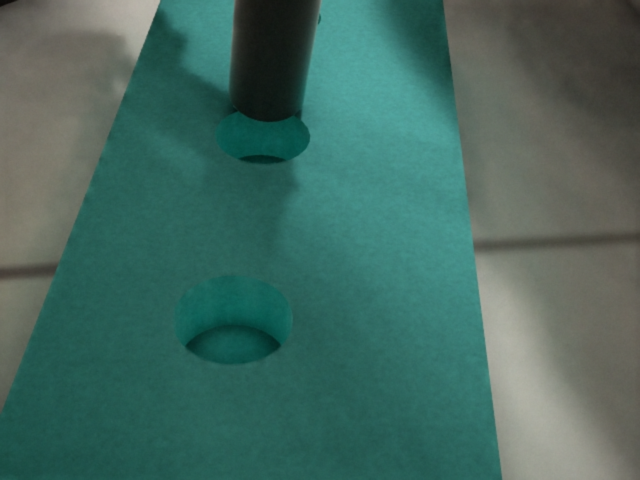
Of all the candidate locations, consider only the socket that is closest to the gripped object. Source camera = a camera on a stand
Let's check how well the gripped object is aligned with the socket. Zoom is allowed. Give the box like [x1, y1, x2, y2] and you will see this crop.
[140, 0, 400, 260]
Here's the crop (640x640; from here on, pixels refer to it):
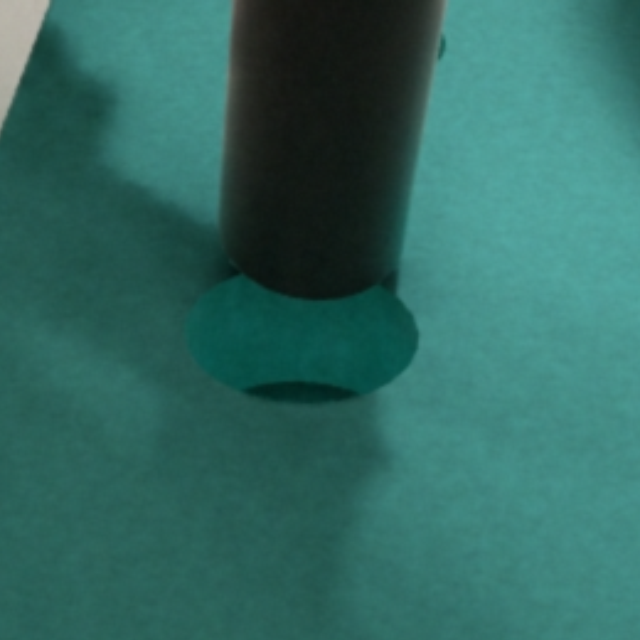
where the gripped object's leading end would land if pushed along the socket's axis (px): (310, 252)
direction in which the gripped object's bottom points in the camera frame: [-0.14, 0.55, 0.83]
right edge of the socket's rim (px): (419, 336)
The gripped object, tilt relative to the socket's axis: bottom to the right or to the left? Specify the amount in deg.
4 deg left
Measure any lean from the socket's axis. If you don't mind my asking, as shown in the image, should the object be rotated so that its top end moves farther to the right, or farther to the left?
Its top end should move 4° farther to the left.
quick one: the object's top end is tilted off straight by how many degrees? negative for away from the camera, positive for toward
+14°
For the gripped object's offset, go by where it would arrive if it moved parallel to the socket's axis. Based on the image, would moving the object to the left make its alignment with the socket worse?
No
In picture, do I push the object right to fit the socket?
No
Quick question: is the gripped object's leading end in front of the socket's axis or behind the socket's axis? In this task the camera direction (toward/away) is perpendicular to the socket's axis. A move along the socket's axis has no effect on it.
behind
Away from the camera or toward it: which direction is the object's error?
Away from the camera.
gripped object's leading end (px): (311, 230)
